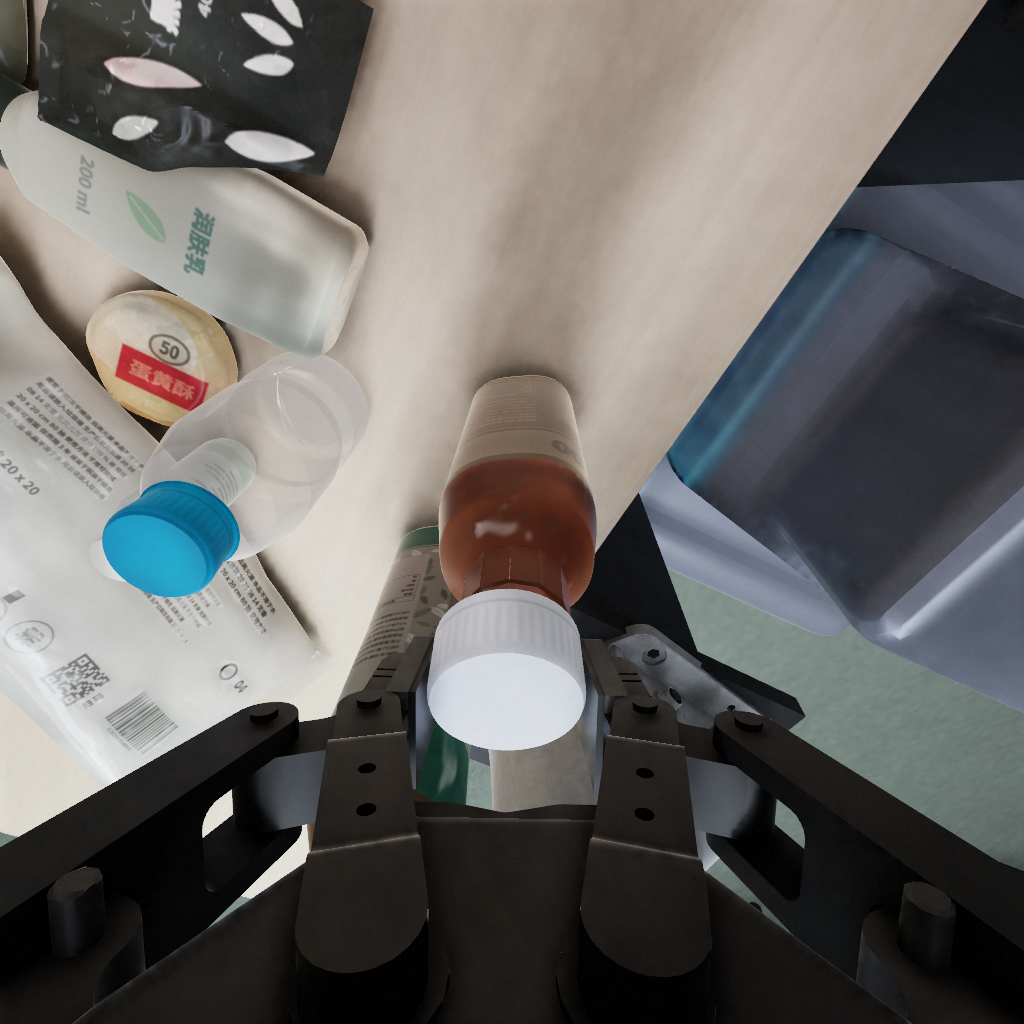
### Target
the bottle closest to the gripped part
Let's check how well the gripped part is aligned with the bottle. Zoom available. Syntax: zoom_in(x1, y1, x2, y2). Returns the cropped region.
zoom_in(380, 570, 600, 790)
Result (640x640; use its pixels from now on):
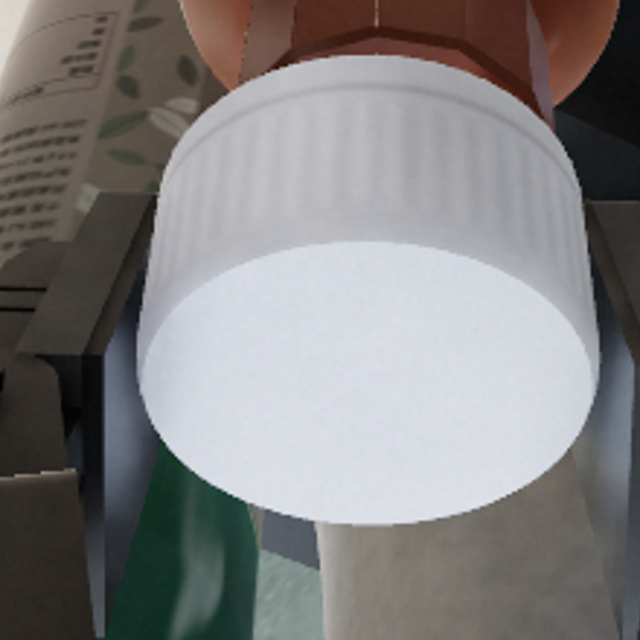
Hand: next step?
Swing the gripped part's tail end 4° nearer to the camera, pivoting on its leading end. Move the gripped part 2 mm to the right and 4 mm further from the camera. Then slide it straight on.
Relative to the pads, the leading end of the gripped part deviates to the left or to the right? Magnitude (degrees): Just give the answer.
0°
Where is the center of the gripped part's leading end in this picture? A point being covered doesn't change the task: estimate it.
(370,202)
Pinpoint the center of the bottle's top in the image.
(389,159)
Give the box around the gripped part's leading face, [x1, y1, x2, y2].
[162, 46, 577, 336]
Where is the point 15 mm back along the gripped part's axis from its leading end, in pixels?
(368,335)
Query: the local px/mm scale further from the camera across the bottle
7.7
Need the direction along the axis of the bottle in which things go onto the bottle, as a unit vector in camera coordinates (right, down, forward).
[0.03, -0.50, 0.87]
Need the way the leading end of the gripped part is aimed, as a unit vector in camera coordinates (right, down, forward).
[0.01, -0.56, 0.83]
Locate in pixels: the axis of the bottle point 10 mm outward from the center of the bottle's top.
(386,231)
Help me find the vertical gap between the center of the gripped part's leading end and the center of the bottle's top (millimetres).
10
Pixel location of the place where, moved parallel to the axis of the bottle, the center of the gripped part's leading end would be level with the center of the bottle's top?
(374,128)
